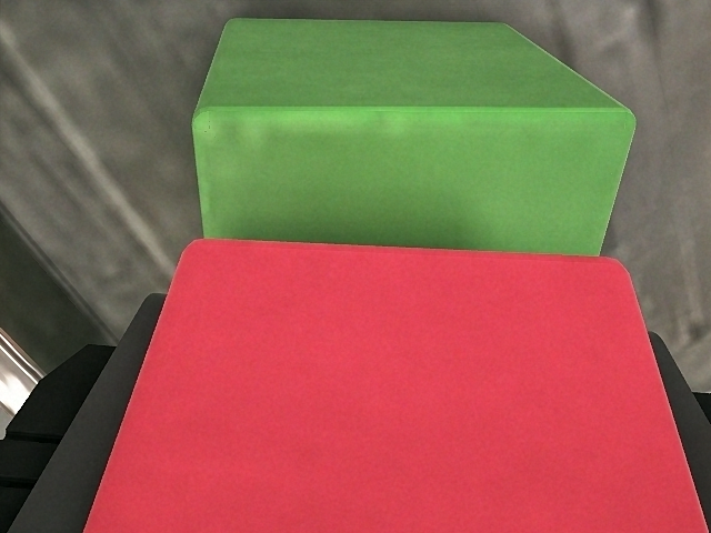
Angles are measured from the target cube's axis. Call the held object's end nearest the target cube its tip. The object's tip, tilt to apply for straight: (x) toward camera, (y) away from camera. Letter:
y

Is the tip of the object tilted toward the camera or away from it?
toward

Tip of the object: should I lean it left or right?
Left.

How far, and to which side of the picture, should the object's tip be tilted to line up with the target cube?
13° to the left

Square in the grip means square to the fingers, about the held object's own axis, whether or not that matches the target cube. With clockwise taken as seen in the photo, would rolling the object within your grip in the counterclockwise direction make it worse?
Yes

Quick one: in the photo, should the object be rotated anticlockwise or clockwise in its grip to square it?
It should be rotated clockwise in its grip.

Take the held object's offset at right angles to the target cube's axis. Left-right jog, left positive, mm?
-3 mm

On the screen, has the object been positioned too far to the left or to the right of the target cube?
It has been positioned too far to the left.

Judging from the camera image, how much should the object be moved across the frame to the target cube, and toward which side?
3 mm toward the right

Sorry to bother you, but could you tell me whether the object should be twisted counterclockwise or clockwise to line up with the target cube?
Clockwise

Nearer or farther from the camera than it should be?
nearer

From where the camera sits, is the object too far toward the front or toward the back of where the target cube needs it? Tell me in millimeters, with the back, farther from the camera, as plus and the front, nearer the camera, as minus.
-6 mm

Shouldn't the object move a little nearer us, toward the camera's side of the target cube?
No
